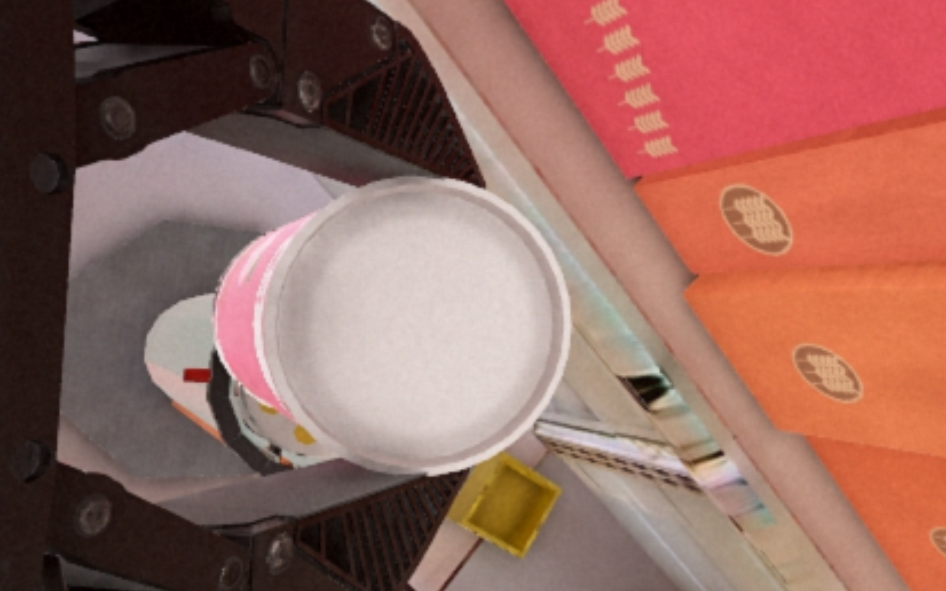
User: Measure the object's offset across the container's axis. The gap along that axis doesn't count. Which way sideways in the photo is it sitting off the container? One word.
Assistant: left

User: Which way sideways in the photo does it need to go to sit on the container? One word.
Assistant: right

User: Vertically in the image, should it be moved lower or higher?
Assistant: Lower

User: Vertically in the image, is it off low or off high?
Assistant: High

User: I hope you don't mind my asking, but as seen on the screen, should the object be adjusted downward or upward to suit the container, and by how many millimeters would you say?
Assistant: Downward, 23 mm

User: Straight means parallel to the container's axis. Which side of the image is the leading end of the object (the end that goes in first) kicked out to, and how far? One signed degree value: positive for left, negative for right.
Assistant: -3°

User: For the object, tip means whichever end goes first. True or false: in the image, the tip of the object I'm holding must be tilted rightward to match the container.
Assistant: False
